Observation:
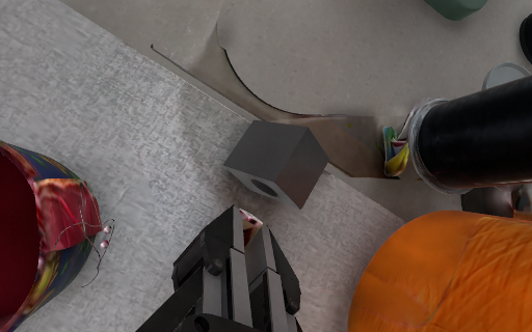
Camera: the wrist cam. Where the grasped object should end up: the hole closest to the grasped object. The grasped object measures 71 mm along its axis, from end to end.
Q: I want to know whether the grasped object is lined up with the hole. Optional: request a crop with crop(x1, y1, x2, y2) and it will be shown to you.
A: crop(230, 150, 340, 260)
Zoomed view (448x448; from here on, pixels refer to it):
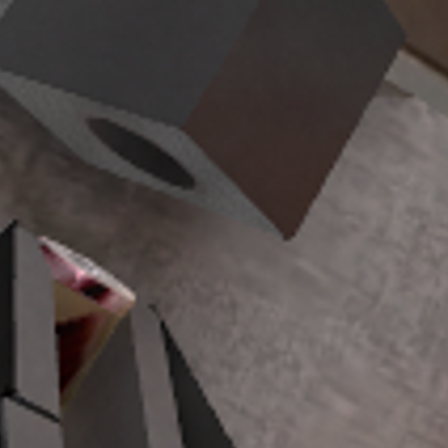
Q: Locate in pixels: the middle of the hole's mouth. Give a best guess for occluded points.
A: [139, 153]
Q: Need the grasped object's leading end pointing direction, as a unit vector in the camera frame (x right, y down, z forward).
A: [0.53, -0.85, 0.08]
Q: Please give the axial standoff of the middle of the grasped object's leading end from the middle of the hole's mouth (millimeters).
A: 19.0
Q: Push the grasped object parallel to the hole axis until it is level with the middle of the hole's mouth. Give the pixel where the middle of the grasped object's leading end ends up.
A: [152, 155]
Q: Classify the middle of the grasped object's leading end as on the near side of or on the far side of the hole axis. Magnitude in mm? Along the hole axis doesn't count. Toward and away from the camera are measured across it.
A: Can't tell exactly from this view: probably between 5.0 mm to the near side and 8.0 mm to the far side. A closer look or another angle would help.
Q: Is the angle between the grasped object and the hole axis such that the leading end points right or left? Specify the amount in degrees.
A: 0.0°
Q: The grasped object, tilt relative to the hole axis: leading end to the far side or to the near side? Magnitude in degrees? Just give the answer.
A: 11.4° to the near side
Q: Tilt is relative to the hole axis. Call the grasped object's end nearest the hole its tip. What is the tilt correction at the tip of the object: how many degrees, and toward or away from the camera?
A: 11.4° away from the camera
